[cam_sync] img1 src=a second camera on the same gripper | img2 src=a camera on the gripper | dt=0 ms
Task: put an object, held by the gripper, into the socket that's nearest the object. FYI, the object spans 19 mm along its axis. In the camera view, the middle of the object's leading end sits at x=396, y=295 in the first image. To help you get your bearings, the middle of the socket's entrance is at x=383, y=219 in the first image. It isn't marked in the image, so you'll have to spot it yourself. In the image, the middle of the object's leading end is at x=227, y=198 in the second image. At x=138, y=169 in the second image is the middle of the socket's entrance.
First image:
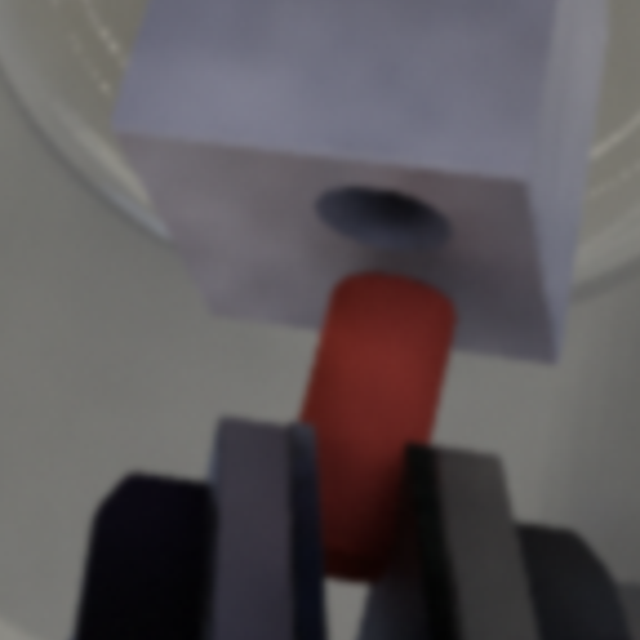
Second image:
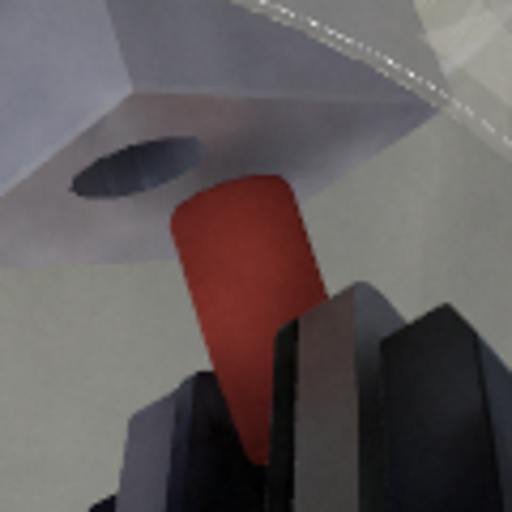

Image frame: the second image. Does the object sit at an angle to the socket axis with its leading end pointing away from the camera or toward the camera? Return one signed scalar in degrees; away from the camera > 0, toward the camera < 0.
0
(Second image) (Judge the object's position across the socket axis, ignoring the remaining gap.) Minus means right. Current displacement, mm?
-5.4 mm
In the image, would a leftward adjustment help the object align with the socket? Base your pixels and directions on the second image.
Yes
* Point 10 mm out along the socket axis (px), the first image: x=354, y=354
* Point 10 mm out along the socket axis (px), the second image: x=180, y=300
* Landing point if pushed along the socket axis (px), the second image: x=216, y=166
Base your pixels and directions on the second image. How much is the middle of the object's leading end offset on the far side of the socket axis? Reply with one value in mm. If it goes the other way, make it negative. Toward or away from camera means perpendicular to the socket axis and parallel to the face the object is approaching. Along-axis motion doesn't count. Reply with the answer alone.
4.9
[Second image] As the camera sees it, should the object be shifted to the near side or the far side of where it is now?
the near side
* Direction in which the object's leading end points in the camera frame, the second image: [-0.30, -0.83, 0.48]
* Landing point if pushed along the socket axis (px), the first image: x=402, y=263
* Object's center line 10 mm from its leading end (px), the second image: x=270, y=324
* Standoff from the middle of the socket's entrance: 2.5 mm
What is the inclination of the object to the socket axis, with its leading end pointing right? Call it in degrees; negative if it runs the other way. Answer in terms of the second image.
0
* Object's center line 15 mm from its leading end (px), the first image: x=353, y=501
